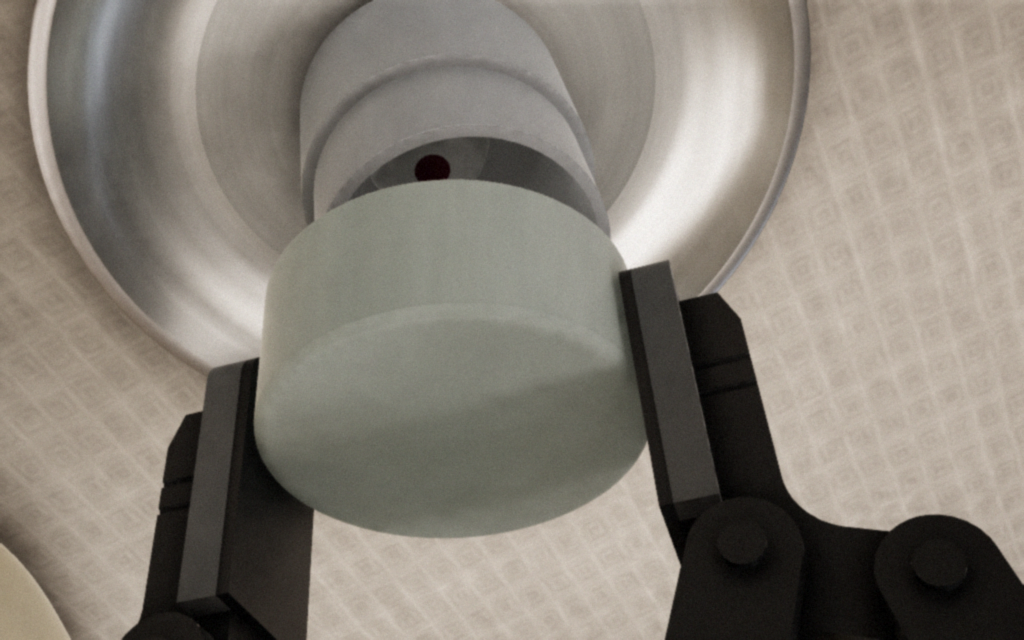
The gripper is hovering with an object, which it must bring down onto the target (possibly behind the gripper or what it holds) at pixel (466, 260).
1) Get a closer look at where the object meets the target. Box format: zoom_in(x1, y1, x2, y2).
zoom_in(130, 80, 670, 620)
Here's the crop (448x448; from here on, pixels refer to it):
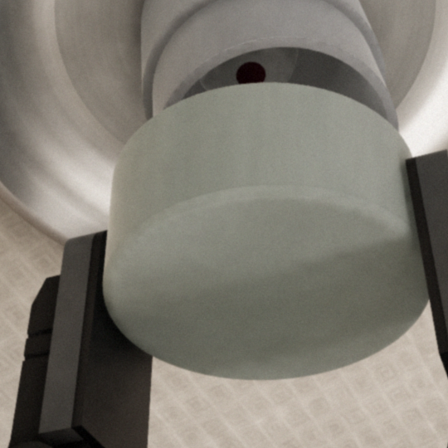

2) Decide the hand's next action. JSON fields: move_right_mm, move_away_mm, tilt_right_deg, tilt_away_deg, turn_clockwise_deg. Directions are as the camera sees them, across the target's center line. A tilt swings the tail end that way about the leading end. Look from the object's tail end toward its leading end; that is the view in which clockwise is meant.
{"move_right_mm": 3.8, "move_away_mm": 0.8, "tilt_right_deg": 7, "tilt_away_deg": -14, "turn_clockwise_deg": 0}
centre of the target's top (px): (278, 149)
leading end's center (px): (266, 192)
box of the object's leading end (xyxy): [112, 81, 416, 280]
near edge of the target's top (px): (256, 39)
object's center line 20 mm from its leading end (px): (270, 288)
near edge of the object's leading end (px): (236, 83)
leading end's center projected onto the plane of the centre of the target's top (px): (257, 150)
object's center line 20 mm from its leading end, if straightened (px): (280, 266)
